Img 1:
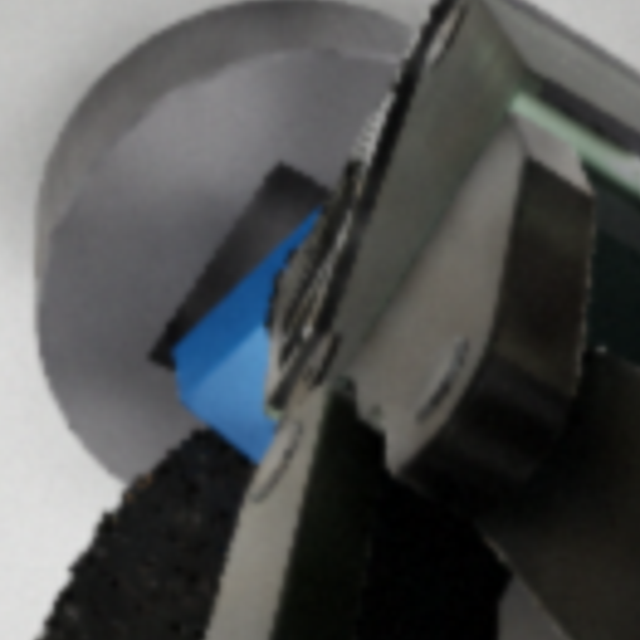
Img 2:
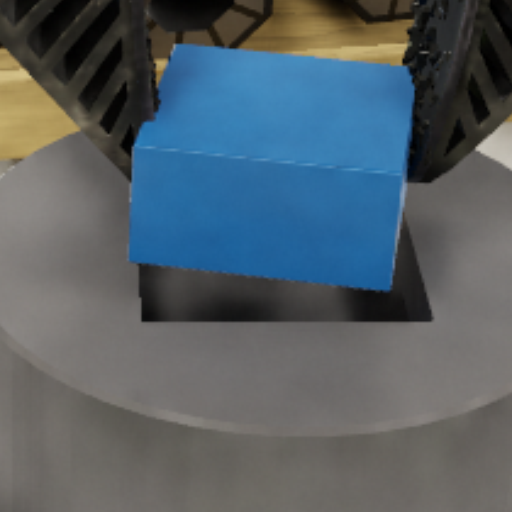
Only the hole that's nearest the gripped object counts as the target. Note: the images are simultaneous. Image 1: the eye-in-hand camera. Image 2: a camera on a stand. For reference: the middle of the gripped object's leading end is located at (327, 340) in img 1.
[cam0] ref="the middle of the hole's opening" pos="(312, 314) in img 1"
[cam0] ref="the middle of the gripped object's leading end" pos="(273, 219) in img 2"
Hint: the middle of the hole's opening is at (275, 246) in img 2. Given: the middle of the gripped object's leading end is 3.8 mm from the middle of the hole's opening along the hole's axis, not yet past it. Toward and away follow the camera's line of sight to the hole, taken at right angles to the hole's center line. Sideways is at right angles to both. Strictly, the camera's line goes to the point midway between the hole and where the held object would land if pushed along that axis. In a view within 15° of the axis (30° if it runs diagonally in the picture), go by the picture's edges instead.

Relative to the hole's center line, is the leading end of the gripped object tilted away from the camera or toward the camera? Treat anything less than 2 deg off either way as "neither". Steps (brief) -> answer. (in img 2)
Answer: If it were straight, the gripped object would be seen about 60° from end-on
It's seen about 63° from end-on
Its tail end leans 63 - 60 = 3° away from the camera, so its leading end points toward the camera
So: toward

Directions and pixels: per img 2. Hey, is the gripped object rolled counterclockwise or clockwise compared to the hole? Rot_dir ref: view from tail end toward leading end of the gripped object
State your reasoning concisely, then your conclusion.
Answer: Across its leading end, its midline runs from (149, 205) to (399, 233)
Matched to the hole, that would run from (147, 218) to (398, 221)
So it's rolled about 12° clockwise
So: clockwise

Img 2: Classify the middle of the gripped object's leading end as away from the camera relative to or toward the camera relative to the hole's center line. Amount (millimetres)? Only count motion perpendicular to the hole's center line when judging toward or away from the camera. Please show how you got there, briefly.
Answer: Img 2: leading end at (273, 219), hole at (275, 246)
Img 1: leading end at (327, 340), hole at (312, 314)
Let g be the gap along the axis, d the offset away from img 2's camera, and s the offset to the right in img 2
s ≈ -0.3 mm
In img 2 it looks 2.5 mm out along the axis: 0.86 g + 0.51 d = 2.5
In img 1 it looks 3.2 mm out along the axis: 0.5 g - 0.75 d - 0.43 s = 3.2
Solving: g = 3.8 mm, d = -1.5 mm
So: toward, 1.5 mm
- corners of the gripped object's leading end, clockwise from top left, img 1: (171, 348), (330, 194), (477, 332), (323, 472)
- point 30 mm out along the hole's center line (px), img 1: (371, 465)
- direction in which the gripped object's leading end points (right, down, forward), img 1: [-0.10, -0.43, 0.90]
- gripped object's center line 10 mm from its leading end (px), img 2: (280, 123)
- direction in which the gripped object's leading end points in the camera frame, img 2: [-0.03, 0.85, 0.53]
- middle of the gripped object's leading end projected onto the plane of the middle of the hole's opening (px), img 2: (270, 254)
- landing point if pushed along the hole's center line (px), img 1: (320, 324)

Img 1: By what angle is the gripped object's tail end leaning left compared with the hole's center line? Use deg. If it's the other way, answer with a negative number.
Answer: 1
